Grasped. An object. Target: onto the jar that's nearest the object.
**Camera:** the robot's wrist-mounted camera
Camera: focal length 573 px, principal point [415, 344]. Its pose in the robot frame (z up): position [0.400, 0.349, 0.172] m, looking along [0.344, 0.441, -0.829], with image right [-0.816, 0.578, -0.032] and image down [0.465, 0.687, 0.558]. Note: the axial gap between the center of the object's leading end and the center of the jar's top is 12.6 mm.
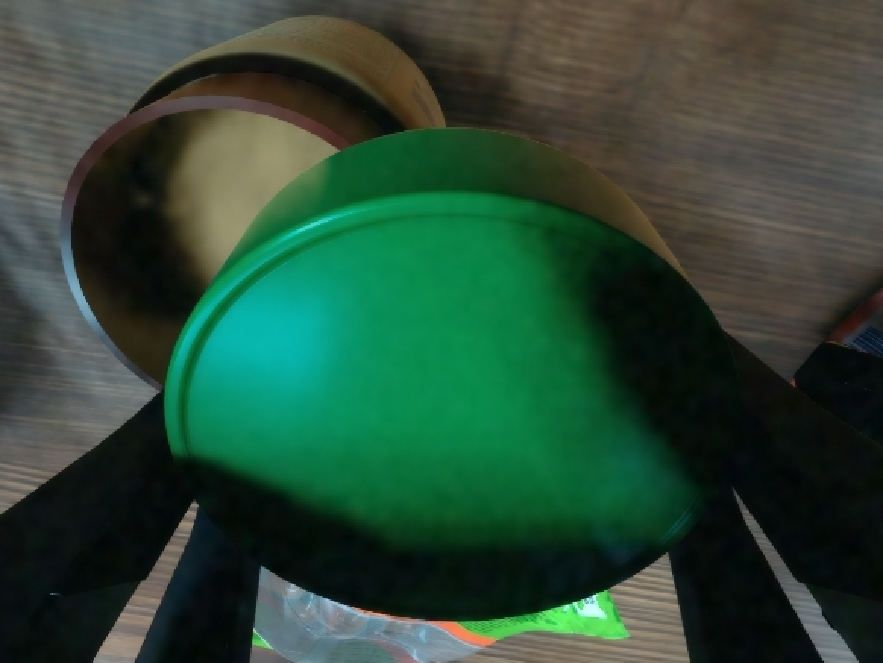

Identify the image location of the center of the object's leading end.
[445, 361]
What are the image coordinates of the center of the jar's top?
[248, 290]
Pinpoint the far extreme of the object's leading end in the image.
[388, 504]
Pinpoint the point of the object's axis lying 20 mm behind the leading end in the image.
[445, 460]
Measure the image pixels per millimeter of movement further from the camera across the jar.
5.3
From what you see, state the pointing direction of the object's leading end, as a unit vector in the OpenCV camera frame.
[0.05, -0.56, 0.83]
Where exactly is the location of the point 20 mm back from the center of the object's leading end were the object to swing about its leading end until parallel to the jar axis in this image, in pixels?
[447, 460]
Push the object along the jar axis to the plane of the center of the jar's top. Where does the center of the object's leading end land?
[444, 316]
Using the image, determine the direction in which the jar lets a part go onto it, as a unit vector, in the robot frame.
[0.00, 0.00, -1.00]
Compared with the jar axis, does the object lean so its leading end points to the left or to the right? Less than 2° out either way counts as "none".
none
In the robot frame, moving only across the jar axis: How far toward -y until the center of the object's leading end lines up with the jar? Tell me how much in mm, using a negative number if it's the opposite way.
22
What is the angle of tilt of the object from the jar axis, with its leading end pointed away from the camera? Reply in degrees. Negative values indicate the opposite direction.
0
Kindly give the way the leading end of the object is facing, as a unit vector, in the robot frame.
[-0.01, 0.01, -1.00]
